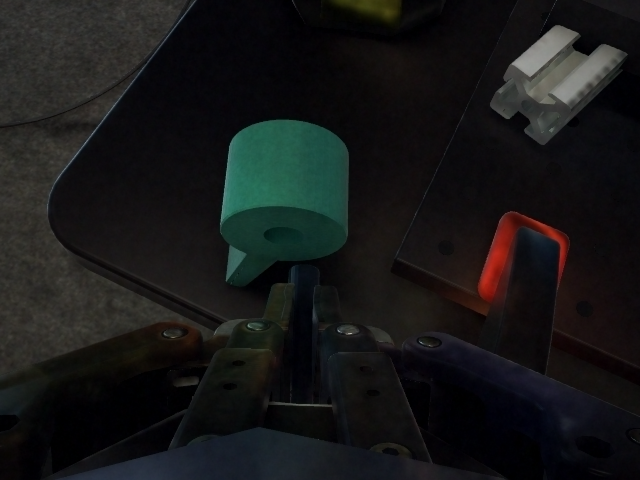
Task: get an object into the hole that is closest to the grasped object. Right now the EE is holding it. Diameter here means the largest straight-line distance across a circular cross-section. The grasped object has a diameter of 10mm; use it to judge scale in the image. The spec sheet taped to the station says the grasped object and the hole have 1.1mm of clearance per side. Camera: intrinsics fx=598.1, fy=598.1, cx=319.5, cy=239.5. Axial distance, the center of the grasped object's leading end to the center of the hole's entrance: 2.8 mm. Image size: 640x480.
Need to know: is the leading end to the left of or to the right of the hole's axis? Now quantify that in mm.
6.9 mm right
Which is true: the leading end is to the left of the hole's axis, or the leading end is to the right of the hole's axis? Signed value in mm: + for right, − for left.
+6.9
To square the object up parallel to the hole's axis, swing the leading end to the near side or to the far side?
near side
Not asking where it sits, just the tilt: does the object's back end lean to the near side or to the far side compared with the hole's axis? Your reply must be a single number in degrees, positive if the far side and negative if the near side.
-6
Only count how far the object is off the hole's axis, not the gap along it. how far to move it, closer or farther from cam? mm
closer, 19.6 mm
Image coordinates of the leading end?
(304, 270)
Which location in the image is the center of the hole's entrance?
(283, 236)
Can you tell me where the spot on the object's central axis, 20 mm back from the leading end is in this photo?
(302, 327)
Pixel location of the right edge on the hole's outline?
(304, 237)
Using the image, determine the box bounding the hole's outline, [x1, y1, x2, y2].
[263, 227, 304, 244]
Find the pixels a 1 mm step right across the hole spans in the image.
3.4
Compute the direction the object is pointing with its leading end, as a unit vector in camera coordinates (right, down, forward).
[0.02, -0.85, 0.52]
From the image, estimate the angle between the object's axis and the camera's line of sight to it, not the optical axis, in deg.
62
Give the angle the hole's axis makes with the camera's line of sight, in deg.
64
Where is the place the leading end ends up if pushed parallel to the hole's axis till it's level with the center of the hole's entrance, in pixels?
(304, 263)
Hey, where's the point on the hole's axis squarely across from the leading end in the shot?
(283, 244)
